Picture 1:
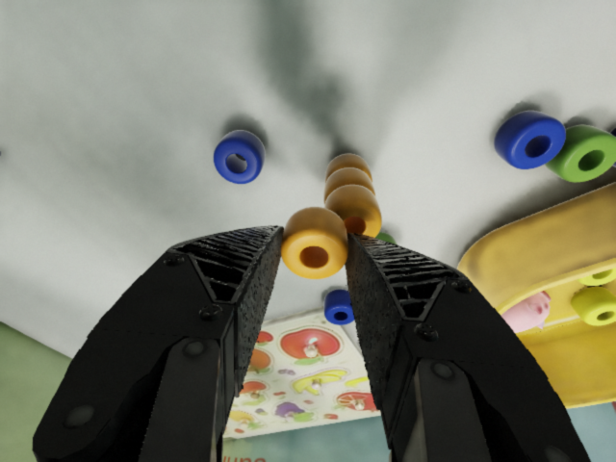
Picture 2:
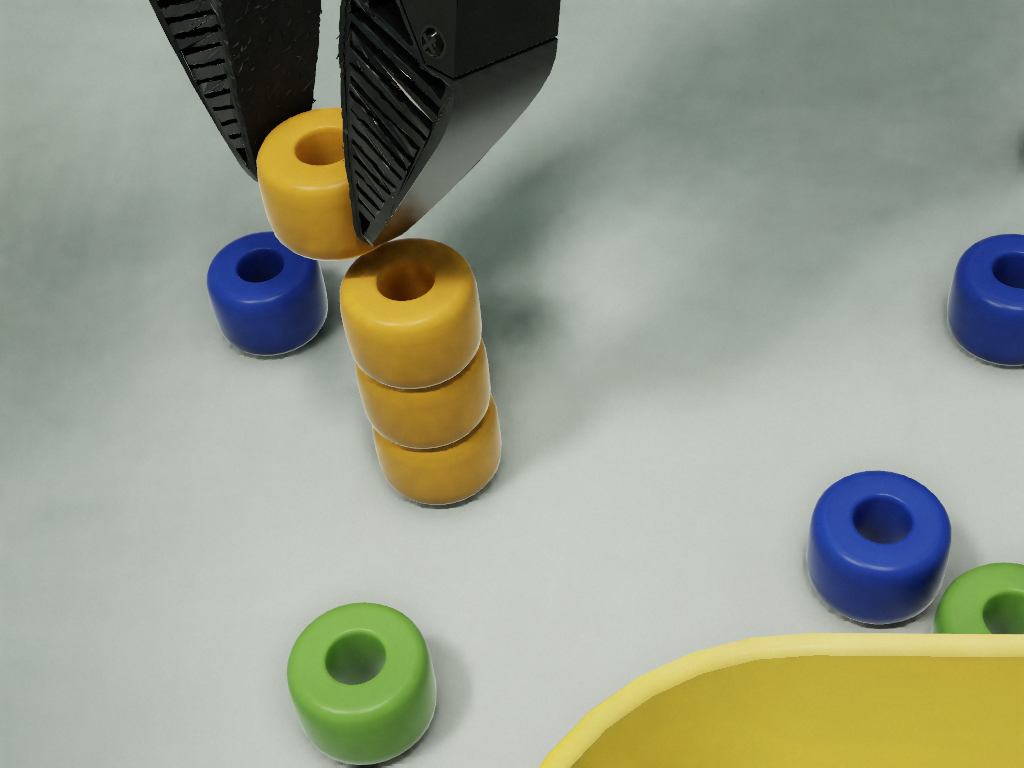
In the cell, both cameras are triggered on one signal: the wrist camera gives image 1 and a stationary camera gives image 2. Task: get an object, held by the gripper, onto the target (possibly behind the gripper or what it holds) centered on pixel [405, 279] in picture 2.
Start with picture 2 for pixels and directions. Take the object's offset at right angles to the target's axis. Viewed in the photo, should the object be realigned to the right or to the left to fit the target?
Right
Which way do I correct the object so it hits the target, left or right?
right
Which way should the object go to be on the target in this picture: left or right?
right
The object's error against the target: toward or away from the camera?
Away
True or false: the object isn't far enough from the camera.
False
